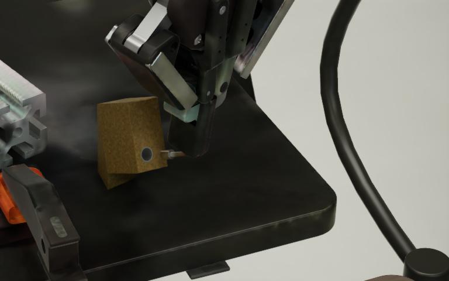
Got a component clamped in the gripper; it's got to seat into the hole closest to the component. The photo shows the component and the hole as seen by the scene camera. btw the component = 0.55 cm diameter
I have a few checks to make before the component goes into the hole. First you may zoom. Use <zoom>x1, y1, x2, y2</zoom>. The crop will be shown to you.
<zoom>110, 100, 210, 200</zoom>
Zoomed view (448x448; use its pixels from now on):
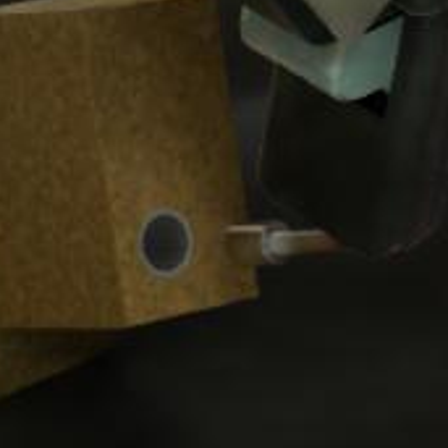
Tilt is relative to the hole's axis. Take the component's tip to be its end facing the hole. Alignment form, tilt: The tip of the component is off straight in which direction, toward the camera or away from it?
The tip is off straight by 4° toward the camera.
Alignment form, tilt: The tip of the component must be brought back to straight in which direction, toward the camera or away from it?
The tip must be brought back 4° away from the camera.
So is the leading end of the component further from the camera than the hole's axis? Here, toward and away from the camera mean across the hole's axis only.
Yes
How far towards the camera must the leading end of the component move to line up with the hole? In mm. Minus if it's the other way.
11
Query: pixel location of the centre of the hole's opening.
(165, 242)
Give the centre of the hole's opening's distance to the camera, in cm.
84.6 cm
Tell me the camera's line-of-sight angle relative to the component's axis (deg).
42
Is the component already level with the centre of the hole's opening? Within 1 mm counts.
Yes
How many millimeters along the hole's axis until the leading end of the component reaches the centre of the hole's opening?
1 mm
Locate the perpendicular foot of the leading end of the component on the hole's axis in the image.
(169, 242)
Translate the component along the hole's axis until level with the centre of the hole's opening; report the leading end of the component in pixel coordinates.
(234, 244)
